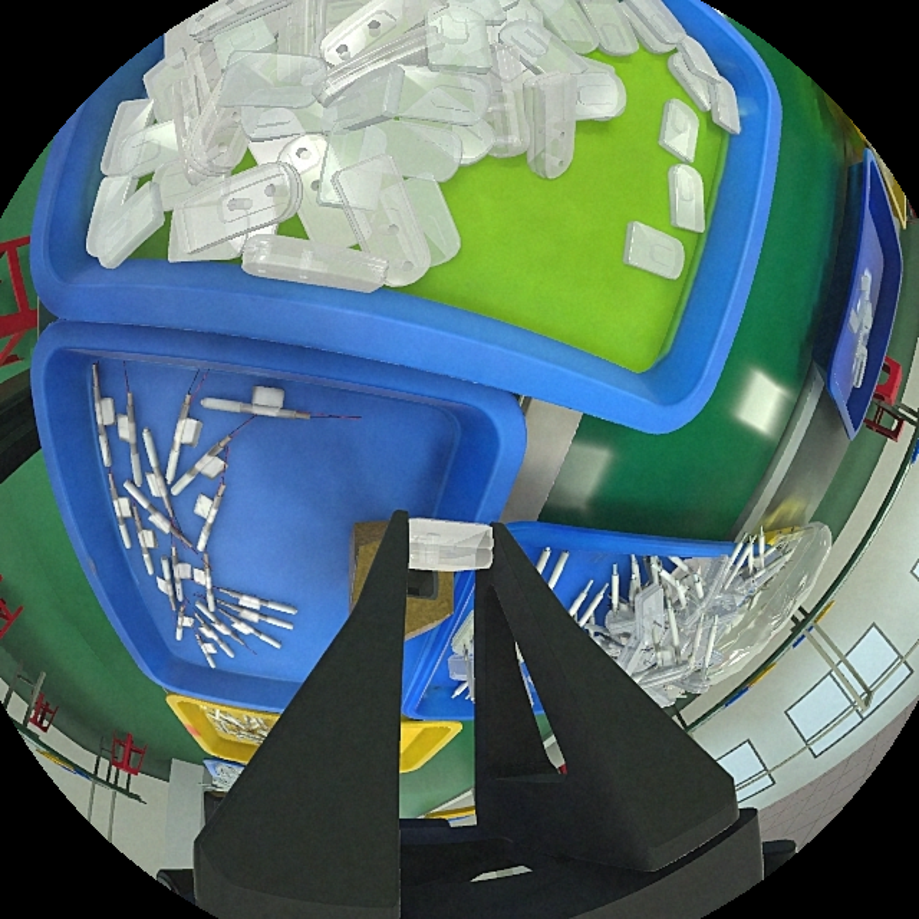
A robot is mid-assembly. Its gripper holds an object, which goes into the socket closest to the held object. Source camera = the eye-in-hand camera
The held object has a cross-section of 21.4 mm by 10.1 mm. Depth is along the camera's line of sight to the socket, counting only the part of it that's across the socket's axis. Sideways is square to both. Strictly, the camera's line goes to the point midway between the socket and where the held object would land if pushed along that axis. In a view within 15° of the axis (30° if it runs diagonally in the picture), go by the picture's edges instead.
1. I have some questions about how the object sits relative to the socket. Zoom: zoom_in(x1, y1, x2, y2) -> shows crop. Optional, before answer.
zoom_in(300, 400, 560, 660)
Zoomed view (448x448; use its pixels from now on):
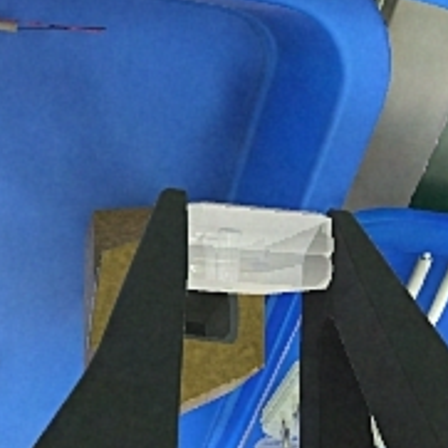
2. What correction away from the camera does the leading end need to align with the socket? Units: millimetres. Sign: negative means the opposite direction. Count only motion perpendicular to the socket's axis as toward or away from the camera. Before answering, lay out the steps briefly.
Leading end at (210, 266), socket at (181, 309)
Gap along the axis ≈ 22.1 mm
Pushed straight in, it lands at (189, 301)
Its miss has a component of 10.4 px further from the camera
Scale that way ≈ 3.88 px/mm
Offset = 10.4 / 3.88 = 2.7 mm
Answer: -2.7
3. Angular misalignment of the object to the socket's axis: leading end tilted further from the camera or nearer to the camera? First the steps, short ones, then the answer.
Leading end at (210, 266)
30 mm back along its center line: (236, 255)
If it were straight, that would be at (252, 197)
The difference has a component of 52.5 px nearer to the camera
At about 5.3 px/mm, that's 52.5 / 5.3 = 9.9 mm
Its rear end leans asin(9.9 / 30) = 19° that way, so its leading end points further from the camera
Answer: further
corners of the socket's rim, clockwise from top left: (134, 278), (230, 291), (229, 339), (129, 326)
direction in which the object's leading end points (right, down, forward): [-0.24, 0.32, 0.92]
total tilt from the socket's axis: 20°
